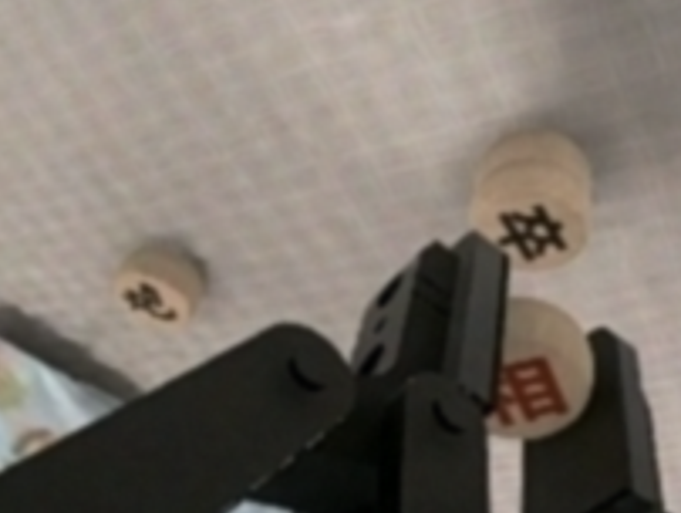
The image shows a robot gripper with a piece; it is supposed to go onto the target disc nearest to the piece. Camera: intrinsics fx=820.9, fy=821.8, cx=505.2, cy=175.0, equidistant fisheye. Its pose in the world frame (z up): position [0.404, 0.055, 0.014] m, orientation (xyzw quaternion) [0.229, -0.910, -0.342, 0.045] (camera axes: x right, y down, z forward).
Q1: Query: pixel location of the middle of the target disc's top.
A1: [529, 234]
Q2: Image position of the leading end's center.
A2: [517, 347]
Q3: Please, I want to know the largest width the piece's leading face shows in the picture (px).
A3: 141 px
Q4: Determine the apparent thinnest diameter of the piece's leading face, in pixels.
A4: 105 px
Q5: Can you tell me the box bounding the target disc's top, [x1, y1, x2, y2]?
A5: [471, 190, 588, 274]
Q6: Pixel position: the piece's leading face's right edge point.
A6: [588, 352]
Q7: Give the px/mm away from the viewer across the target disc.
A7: 3.6
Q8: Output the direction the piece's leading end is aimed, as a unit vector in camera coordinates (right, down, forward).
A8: [0.05, -0.49, 0.87]
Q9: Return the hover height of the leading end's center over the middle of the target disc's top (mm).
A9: 31.6 mm
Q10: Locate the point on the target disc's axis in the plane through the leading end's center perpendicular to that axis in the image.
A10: [519, 363]
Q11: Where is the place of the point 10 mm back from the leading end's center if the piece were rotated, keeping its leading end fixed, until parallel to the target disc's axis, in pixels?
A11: [513, 397]
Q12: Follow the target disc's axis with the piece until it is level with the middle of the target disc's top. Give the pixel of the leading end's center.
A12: [528, 218]
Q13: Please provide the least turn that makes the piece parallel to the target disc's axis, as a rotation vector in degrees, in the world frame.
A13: [-10, -3, 0]
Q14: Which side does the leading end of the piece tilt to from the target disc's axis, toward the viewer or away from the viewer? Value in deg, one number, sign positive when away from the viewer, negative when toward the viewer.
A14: 11
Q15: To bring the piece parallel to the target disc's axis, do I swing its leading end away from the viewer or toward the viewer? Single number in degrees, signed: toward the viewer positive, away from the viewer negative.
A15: 11
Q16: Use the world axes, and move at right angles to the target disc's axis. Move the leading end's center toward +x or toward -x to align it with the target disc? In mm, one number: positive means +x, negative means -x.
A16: -2.3
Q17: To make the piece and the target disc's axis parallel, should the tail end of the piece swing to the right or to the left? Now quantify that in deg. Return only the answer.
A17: left, 1°
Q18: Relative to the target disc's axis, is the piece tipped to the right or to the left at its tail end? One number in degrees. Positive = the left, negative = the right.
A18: -1
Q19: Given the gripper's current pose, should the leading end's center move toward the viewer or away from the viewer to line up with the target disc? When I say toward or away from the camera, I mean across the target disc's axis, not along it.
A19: away
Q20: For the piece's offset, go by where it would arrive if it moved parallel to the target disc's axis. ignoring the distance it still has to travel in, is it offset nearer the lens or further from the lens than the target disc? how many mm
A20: nearer the lens, 4.4 mm
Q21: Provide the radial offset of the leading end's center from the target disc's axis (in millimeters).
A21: 4.4 mm
